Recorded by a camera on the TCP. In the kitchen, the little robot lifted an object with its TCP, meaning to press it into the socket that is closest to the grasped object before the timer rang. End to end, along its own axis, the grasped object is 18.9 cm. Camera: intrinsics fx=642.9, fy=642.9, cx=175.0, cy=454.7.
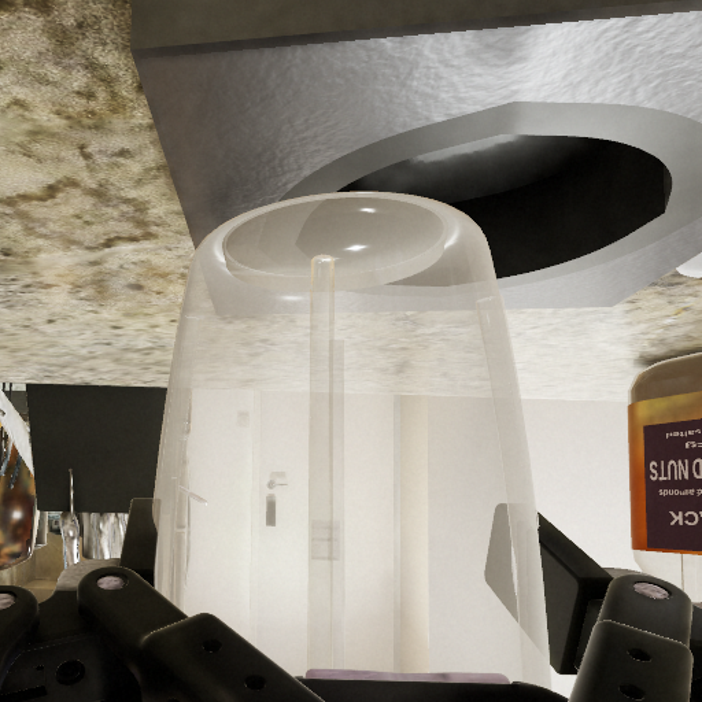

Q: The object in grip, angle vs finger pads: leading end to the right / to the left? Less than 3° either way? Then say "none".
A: none
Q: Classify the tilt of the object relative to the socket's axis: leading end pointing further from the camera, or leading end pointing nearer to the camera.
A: Nearer
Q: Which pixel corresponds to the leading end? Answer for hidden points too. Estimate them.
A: (330, 243)
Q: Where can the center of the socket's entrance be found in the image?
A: (466, 229)
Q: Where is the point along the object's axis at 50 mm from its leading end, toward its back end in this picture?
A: (331, 451)
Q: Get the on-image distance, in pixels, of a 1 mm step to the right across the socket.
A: 4.7
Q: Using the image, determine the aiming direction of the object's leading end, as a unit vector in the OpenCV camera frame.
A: [0.01, -1.00, 0.04]
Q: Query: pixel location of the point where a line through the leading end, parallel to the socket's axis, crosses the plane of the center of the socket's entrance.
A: (330, 236)
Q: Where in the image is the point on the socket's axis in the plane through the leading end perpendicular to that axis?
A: (466, 237)
